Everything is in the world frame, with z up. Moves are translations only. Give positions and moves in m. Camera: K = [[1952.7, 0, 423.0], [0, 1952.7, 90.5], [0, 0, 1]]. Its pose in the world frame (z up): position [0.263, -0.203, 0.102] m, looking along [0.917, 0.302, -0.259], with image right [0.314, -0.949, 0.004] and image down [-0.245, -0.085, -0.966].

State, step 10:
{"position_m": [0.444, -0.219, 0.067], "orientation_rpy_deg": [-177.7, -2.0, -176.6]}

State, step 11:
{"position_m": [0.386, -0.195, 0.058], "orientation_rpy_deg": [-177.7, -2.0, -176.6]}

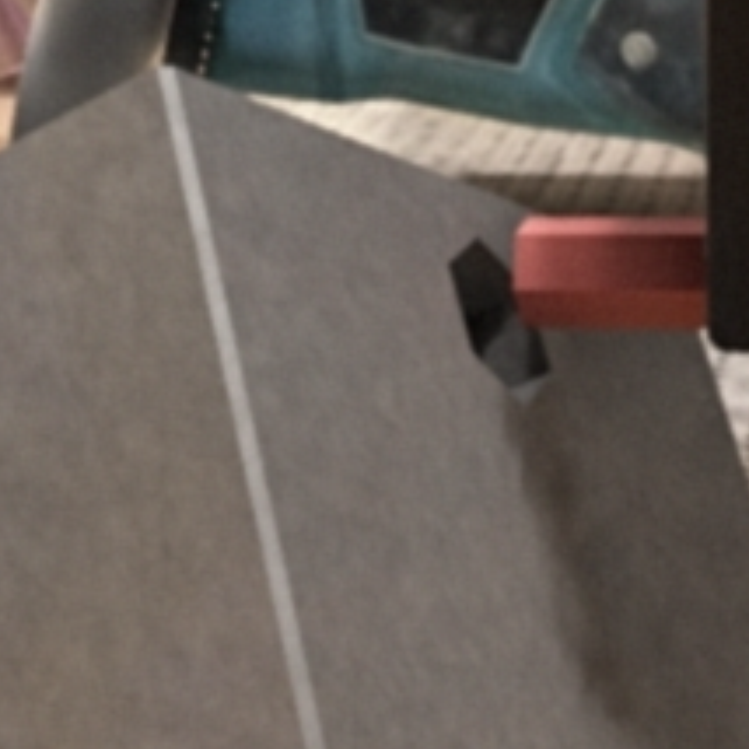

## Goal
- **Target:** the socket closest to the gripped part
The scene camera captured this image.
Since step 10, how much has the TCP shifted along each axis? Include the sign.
[-0.058, 0.024, -0.009]
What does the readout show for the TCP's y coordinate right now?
-0.195
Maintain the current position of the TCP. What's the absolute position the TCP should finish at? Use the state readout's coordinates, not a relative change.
[0.386, -0.195, 0.058]
